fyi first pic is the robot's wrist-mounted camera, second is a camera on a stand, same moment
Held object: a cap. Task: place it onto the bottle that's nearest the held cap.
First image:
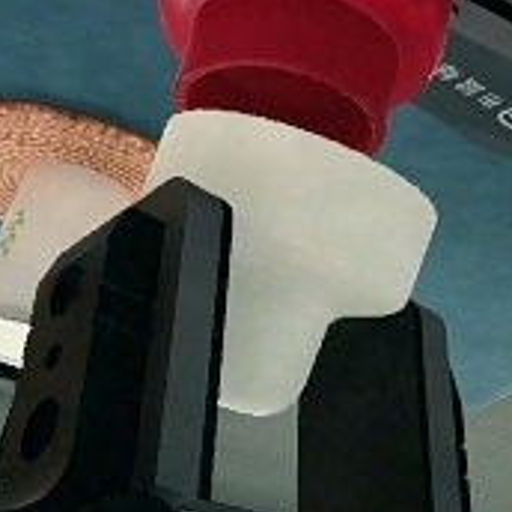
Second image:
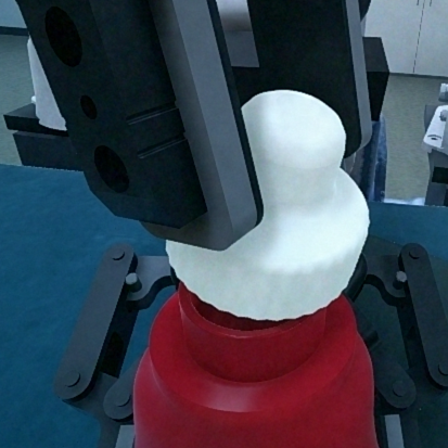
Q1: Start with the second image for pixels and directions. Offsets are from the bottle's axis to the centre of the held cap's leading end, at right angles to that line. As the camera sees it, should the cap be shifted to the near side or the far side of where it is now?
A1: the near side
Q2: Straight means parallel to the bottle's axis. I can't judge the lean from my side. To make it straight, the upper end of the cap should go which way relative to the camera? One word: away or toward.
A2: away
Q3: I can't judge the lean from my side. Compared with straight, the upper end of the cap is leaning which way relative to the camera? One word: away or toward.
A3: toward
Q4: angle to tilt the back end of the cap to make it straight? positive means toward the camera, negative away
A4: -9°
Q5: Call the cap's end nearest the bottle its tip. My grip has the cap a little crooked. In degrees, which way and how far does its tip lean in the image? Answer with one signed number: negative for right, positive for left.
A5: 11°
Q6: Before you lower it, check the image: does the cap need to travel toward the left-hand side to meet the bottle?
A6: Yes
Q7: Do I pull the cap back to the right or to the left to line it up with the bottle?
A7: left
